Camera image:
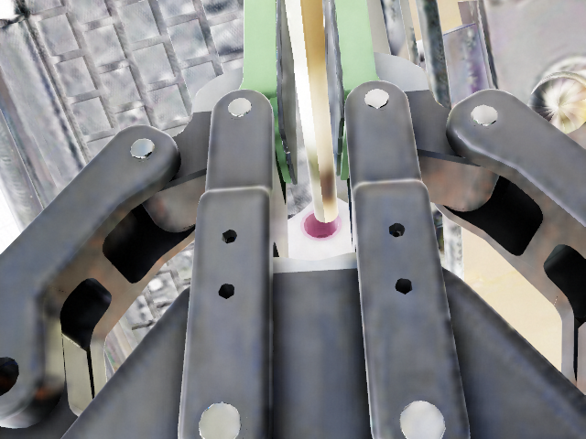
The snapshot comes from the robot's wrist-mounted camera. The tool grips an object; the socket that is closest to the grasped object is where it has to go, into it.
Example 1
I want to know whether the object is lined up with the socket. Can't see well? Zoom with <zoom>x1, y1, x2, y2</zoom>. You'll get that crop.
<zoom>250, 130, 380, 260</zoom>
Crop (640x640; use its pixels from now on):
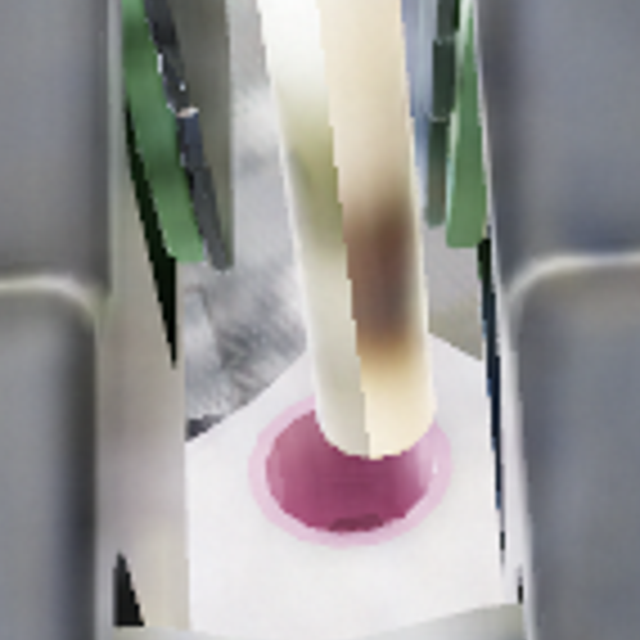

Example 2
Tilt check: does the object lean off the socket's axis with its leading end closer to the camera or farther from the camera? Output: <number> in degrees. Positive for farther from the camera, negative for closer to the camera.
4

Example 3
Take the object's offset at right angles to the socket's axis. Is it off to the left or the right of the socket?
right

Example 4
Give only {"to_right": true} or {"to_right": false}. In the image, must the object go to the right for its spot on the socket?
{"to_right": false}
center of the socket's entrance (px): (349, 466)
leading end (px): (376, 410)
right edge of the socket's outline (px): (435, 456)
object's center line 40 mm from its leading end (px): (336, 36)
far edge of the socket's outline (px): (342, 400)
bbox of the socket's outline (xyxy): [265, 401, 434, 533]
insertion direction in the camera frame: [0.12, 0.63, 0.77]
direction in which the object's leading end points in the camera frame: [0.11, 0.58, 0.80]
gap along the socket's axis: 6 mm
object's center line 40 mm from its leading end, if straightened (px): (334, 9)
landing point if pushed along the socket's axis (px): (381, 461)
